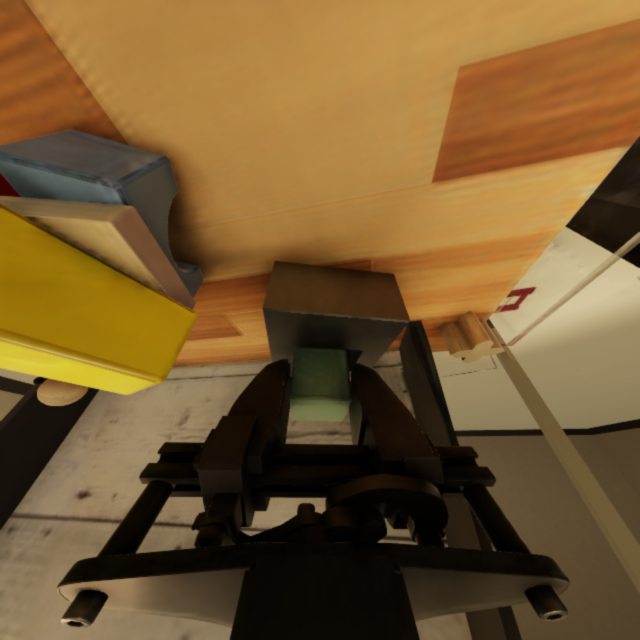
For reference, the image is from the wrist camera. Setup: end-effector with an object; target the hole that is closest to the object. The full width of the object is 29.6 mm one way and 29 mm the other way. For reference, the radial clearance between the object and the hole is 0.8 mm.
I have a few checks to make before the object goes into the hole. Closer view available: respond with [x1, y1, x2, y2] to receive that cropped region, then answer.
[240, 320, 400, 480]
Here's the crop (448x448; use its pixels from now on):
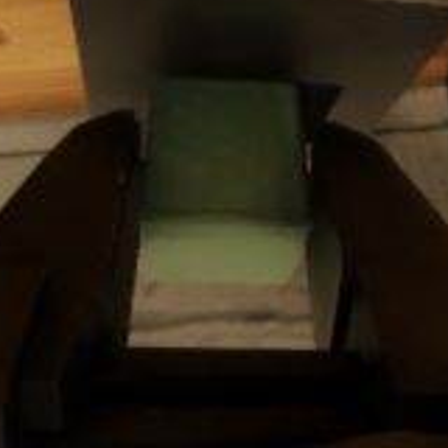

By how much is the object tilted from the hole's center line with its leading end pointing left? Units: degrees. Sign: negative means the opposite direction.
1

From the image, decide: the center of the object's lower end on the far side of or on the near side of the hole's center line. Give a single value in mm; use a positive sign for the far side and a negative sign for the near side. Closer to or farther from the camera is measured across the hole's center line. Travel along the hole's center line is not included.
-3.4

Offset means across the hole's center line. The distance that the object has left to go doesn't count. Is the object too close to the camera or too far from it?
Too close

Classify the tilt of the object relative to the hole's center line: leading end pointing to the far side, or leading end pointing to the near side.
far side

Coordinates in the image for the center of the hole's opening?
(258, 113)

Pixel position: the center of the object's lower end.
(221, 116)

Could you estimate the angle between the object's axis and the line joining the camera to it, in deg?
56

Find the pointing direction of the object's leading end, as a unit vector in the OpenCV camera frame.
[0.00, -0.69, 0.72]

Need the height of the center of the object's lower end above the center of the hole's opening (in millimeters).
2.2

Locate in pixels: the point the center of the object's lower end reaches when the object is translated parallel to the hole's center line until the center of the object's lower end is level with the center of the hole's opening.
(221, 107)
